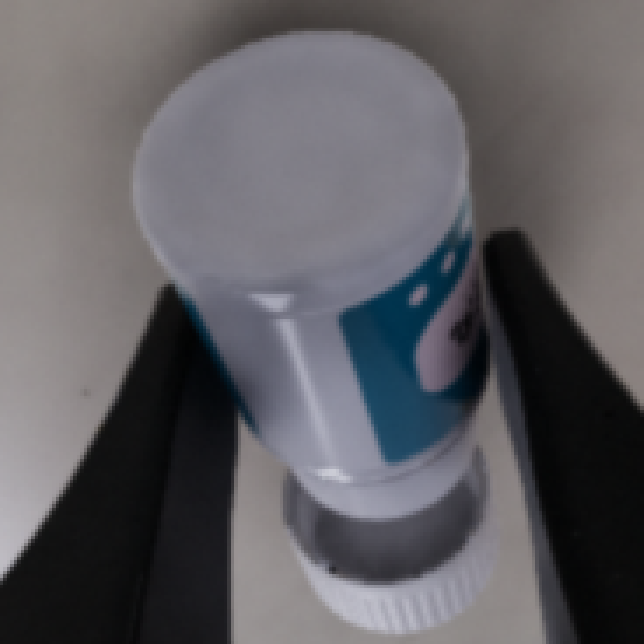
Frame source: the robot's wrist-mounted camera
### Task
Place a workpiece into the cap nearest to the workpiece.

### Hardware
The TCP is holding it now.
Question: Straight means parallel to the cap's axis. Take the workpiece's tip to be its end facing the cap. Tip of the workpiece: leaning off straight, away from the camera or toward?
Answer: Away
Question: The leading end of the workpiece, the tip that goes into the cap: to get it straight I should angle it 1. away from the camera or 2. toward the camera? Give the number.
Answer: 2
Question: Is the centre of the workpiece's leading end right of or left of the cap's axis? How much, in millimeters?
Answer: right, 2.2 mm
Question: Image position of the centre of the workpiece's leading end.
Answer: (380, 425)
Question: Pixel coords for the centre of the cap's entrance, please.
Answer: (384, 485)
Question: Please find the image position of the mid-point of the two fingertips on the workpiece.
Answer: (346, 300)
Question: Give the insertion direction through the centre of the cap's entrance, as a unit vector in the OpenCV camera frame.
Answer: [0.23, 0.70, 0.67]
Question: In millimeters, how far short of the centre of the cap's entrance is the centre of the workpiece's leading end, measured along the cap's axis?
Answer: 17.0 mm
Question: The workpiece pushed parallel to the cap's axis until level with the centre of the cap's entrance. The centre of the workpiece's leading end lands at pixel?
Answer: (396, 482)
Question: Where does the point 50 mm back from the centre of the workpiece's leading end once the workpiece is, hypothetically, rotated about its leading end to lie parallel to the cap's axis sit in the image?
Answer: (314, 200)
